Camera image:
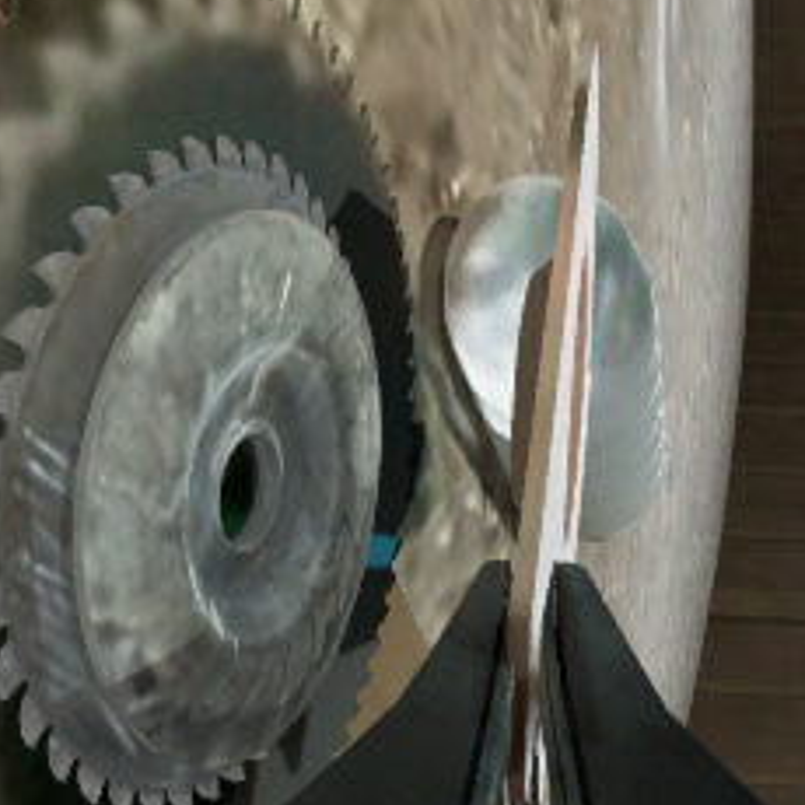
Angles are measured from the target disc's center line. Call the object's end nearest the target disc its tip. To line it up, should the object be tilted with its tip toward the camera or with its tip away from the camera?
Tilt it 7° with its tip away from the camera.
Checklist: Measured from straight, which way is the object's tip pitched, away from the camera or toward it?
The tip is pitched 7° toward the camera.
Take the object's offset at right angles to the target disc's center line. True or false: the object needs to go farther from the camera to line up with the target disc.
False
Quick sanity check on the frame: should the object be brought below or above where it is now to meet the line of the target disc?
Below
